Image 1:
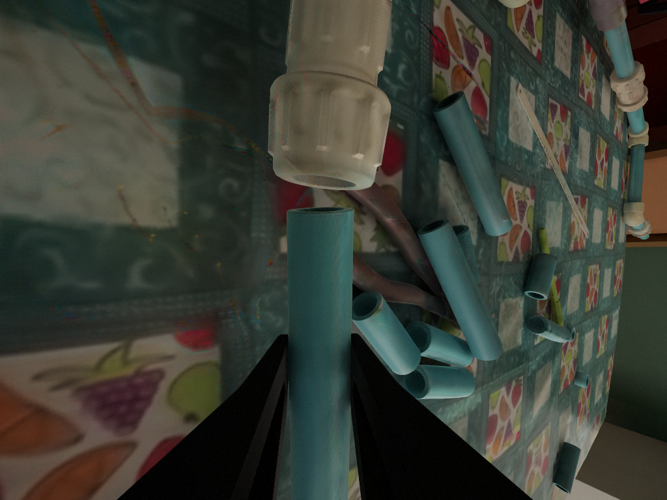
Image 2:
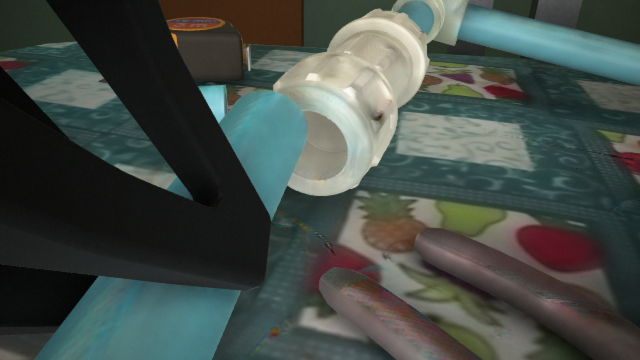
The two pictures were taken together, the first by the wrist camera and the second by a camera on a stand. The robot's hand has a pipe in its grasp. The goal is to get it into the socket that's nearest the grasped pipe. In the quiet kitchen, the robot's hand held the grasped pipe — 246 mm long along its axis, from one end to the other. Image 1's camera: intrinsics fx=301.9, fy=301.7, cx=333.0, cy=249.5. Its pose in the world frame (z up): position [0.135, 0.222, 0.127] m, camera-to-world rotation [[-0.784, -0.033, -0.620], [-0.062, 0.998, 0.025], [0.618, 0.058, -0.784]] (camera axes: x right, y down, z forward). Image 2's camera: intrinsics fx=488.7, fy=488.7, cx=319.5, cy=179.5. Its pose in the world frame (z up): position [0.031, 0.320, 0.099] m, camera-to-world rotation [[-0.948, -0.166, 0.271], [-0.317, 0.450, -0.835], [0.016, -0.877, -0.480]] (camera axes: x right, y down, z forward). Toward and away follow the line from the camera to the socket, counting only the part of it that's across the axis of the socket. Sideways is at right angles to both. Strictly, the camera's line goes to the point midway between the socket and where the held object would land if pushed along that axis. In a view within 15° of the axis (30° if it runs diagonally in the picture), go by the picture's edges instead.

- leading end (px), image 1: [320, 207]
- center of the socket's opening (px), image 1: [323, 182]
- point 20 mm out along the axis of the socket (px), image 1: [317, 238]
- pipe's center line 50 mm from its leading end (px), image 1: [319, 355]
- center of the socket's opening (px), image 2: [309, 146]
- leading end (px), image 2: [269, 125]
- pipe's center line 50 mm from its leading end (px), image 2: [193, 254]
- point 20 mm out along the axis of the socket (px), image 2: [280, 181]
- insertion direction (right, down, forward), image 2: [0.34, -0.49, 0.80]
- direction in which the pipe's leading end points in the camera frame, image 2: [0.19, -0.55, 0.81]
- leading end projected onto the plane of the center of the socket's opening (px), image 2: [284, 111]
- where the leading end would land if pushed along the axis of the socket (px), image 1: [323, 175]
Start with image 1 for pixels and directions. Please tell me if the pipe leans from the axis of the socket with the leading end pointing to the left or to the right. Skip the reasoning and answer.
left
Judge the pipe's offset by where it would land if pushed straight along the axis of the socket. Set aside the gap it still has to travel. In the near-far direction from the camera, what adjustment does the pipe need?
Move it farther from the camera.
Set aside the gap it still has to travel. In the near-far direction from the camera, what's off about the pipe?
It's too near the camera.
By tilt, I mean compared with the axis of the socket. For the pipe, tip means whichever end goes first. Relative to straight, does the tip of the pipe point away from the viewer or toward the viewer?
toward
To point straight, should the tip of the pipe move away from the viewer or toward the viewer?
away
